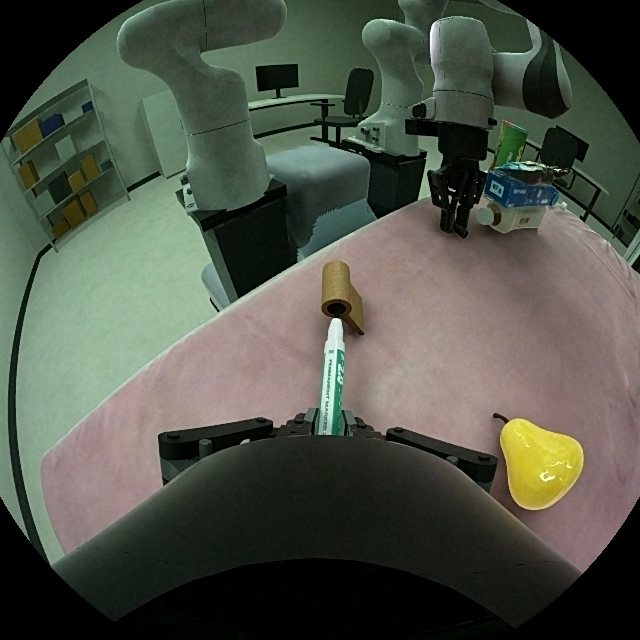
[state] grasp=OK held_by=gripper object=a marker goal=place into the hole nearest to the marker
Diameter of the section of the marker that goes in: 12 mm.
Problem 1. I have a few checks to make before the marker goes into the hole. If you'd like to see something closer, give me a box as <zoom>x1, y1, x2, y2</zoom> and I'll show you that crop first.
<zoom>290, 270, 390, 370</zoom>
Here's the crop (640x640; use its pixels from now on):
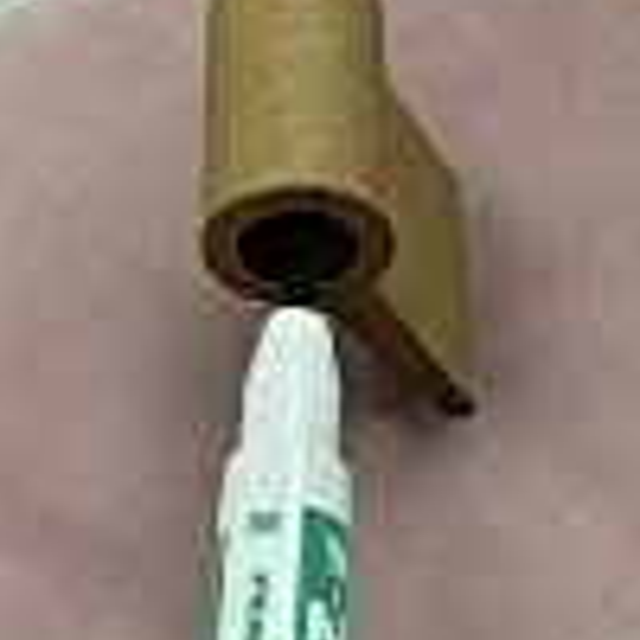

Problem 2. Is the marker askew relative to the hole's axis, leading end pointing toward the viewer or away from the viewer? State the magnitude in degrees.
0 deg

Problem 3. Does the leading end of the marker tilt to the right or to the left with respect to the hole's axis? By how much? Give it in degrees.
right, 3 deg

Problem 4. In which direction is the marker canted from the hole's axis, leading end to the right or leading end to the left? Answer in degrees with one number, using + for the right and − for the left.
3

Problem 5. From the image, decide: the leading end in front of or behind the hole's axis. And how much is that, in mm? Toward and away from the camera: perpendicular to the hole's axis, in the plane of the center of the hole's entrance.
behind, 1.6 mm
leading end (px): (300, 270)
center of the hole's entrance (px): (298, 249)
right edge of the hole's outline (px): (358, 248)
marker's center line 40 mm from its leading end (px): (282, 537)
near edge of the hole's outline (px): (297, 210)
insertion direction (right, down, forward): [0.03, -0.81, 0.58]
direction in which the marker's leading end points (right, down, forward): [0.09, -0.81, 0.58]
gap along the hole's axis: 2.3 mm
